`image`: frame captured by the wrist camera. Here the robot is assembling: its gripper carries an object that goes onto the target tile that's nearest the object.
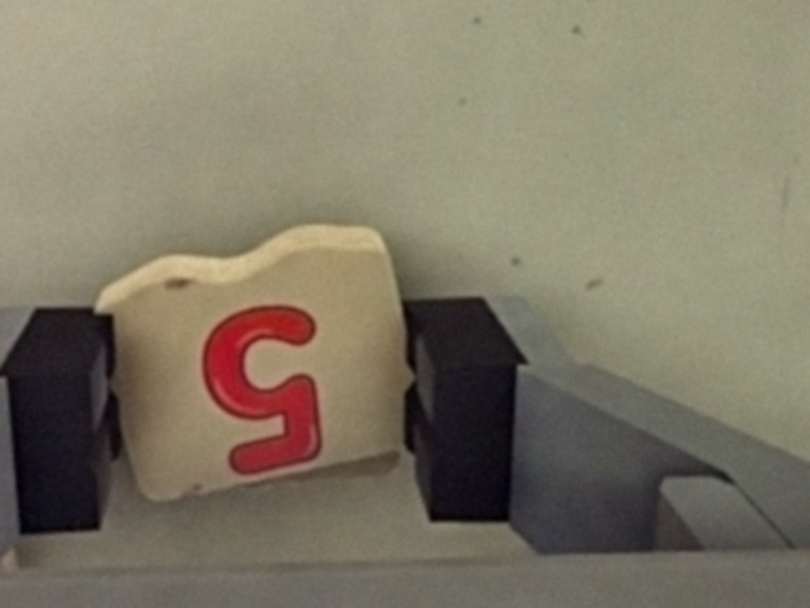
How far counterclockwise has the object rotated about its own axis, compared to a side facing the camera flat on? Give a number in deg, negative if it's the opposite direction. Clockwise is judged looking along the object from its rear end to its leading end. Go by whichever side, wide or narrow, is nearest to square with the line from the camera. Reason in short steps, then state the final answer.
Across its leading end, its midline runs from (121, 374) to (397, 313)
Square to the camera, that would run from (117, 348) to (400, 339)
So it's rolled about 12° counterclockwise
Answer: 12
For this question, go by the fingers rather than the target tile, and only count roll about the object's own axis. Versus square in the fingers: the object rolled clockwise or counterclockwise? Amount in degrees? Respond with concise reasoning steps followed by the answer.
Across its leading end, its midline runs from (121, 374) to (397, 313)
Square in the fingers, that would run from (117, 347) to (400, 341)
So it's rolled about 12° counterclockwise
Answer: counterclockwise, 12 degrees
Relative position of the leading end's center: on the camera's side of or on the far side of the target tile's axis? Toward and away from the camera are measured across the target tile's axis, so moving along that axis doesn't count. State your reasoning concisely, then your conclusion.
Leading end at (258, 344), target tile at (261, 393)
Gap along the axis ≈ 3.3 mm
Pushed straight on, it lands at (258, 331)
Its miss has a component of 62.1 px towards the camera
Scale that way ≈ 7.03 px/mm
Offset = 62.1 / 7.03 = 8.8 mm
Answer: camera's side
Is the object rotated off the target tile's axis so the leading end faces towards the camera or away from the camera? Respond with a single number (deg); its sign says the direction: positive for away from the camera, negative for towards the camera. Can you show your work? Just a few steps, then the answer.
Leading end at (258, 344)
10 mm back along its center line: (260, 393)
If it were straight, that would be at (259, 392)
The difference has a component of 0.9 px away from the camera
At about 8.18 px/mm, that's 0.9 / 8.18 = 0.1 mm
Its rear end leans asin(0.1 / 10) = 1° that way, so its leading end points towards the camera
Answer: -1
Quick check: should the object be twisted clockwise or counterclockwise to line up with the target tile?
clockwise
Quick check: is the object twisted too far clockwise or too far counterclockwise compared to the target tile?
counterclockwise
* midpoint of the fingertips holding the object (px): (260, 349)
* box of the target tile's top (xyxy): [118, 287, 400, 498]
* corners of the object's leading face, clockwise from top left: (91, 273), (374, 208), (418, 412), (150, 471)
